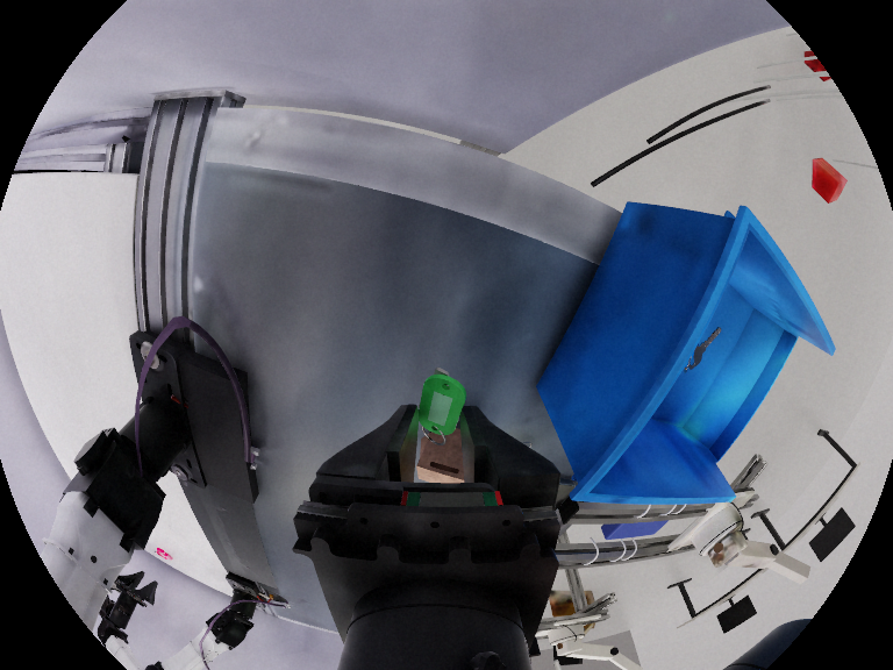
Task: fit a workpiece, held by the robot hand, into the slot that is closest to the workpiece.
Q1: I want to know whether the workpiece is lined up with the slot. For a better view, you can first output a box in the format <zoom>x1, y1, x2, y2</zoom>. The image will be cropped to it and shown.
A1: <zoom>380, 350, 510, 480</zoom>
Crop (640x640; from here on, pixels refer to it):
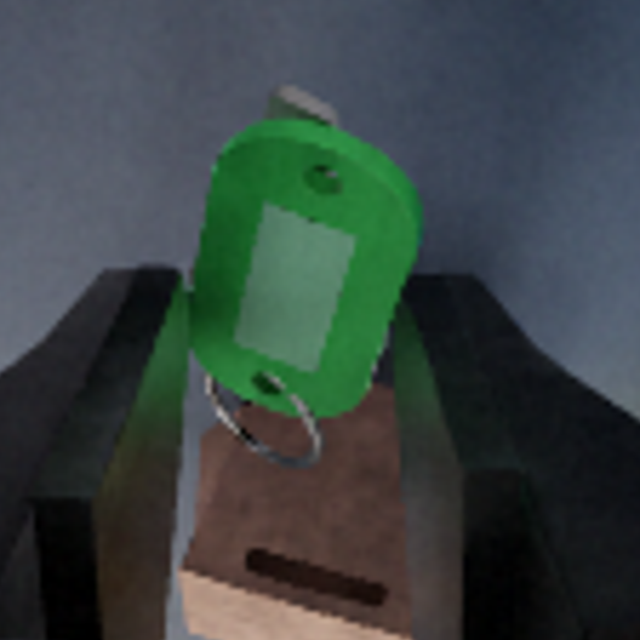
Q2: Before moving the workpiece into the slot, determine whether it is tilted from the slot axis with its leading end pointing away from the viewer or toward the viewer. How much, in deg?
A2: toward, 1 deg
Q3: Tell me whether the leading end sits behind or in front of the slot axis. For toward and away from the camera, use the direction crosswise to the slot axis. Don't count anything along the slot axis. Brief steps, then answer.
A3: Leading end at (253, 447), slot at (314, 578)
Gap along the axis ≈ 31.6 mm
Pushed straight in, it lands at (259, 550)
Its miss has a component of 29.4 px away from the viewer
Scale that way ≈ 6.34 px/mm
Offset = 29.4 / 6.34 = 4.6 mm
Answer: behind
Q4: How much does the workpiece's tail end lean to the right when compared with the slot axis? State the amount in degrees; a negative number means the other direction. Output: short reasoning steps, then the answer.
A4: Leading end at (253, 447)
50 mm back along its center line: (306, 203)
If it were straight, that would be at (241, 210)
The difference has a component of 64.4 px to the right
At about 10.04 px/mm, that's 64.4 / 10.04 = 6.4 mm
Its tail end leans asin(6.4 / 50) = 7° that way, so its leading end points to the left
Answer: 7
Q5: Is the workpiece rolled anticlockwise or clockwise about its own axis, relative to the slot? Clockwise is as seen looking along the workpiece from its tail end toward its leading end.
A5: clockwise
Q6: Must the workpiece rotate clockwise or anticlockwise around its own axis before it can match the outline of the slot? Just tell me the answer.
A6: anticlockwise
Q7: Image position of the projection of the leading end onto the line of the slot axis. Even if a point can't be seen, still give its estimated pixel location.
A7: (316, 479)
